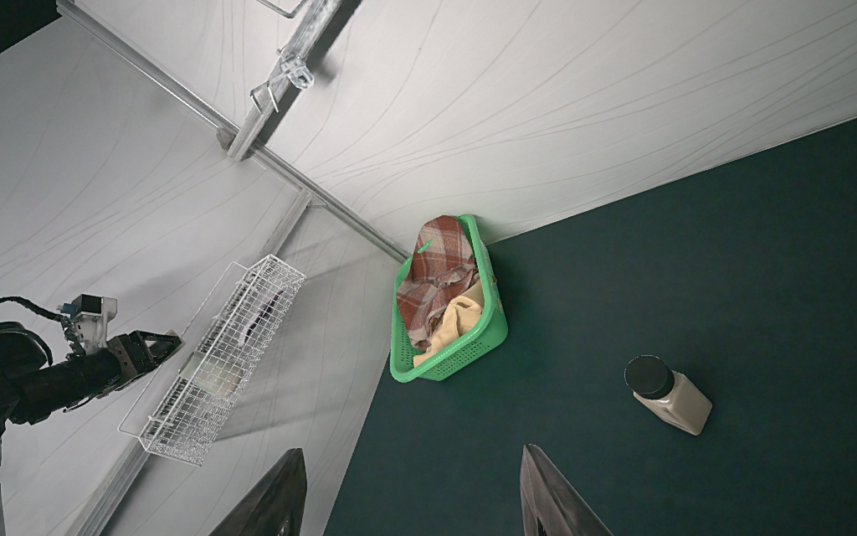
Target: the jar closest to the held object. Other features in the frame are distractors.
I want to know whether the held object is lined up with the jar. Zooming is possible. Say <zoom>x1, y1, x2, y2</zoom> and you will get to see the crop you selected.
<zoom>130, 300, 230, 400</zoom>
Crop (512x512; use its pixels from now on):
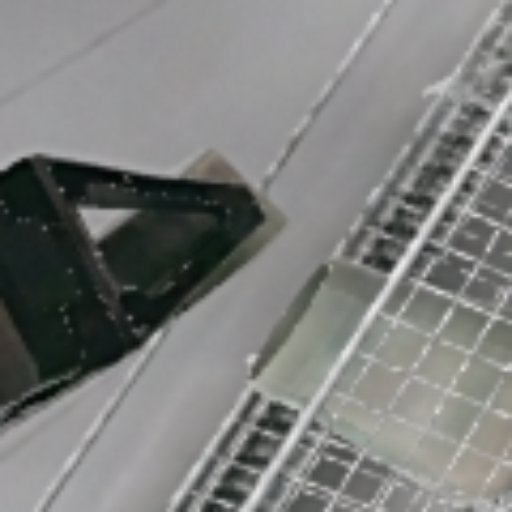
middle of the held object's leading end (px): (222, 271)
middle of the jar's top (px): (289, 319)
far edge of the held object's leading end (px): (214, 267)
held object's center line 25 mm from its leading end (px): (164, 220)
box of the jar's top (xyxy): [245, 255, 332, 385]
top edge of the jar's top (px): (331, 255)
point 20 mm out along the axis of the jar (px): (228, 294)
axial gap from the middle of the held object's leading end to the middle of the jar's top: 25 mm
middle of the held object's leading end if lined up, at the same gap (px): (214, 288)
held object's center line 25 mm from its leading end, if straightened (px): (145, 239)
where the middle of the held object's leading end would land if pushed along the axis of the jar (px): (295, 302)
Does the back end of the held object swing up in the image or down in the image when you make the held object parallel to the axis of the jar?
down
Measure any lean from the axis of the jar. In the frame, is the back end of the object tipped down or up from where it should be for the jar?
up
